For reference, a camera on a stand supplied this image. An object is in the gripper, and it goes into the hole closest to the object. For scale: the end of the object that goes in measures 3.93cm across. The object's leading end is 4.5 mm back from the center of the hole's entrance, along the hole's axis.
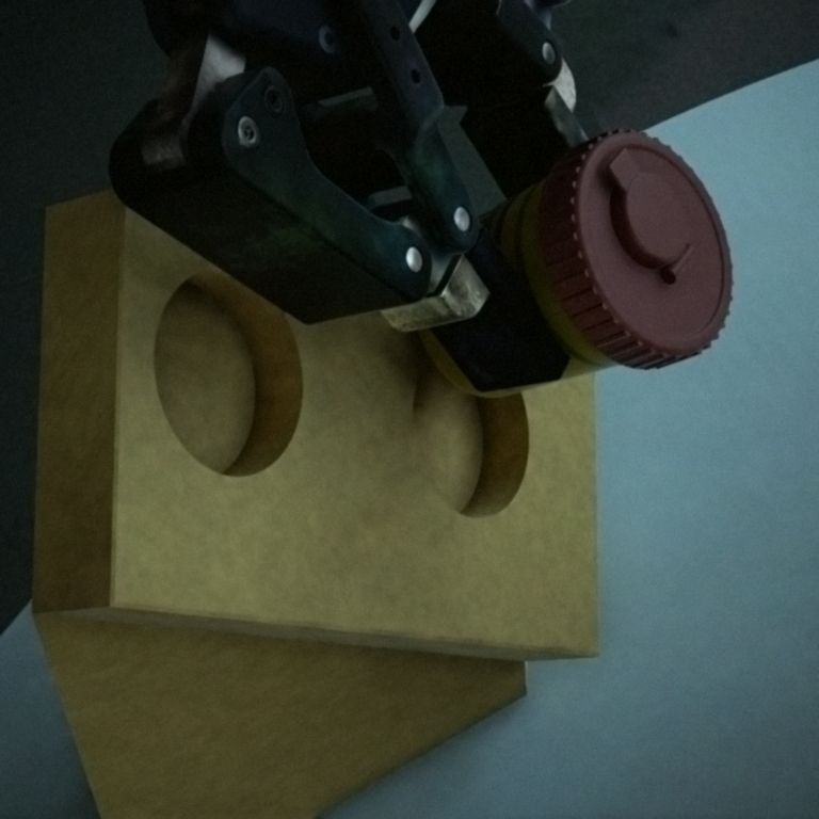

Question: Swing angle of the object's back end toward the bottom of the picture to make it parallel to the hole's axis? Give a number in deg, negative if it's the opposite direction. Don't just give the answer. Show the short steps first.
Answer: Leading end at (472, 316)
50 mm back along its center line: (641, 248)
If it were straight, that would be at (662, 280)
The difference has a component of 34.8 px toward the top of the picture
At about 4.89 px/mm, that's 34.8 / 4.89 = 7.1 mm
Its back end leans asin(7.1 / 50) = 8° that way, so its leading end points toward the bottom of the picture
=> 8
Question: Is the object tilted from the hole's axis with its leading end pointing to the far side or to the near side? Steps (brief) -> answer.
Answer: Leading end at (472, 316)
50 mm back along its center line: (641, 248)
If it were straight, that would be at (662, 280)
The difference has a component of 12.5 px to the near side
At about 2.66 px/mm, that's 12.5 / 2.66 = 4.7 mm
Its back end leans asin(4.7 / 50) = 5° that way, so its leading end points to the far side
=> far side
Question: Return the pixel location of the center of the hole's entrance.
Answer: (472, 426)
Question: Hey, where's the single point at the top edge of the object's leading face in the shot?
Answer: (450, 234)
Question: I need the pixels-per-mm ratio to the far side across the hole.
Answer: 2.8
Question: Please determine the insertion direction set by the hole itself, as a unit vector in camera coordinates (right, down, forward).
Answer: [-0.76, 0.12, 0.64]
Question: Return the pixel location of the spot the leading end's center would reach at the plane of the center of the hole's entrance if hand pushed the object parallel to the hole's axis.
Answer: (456, 319)
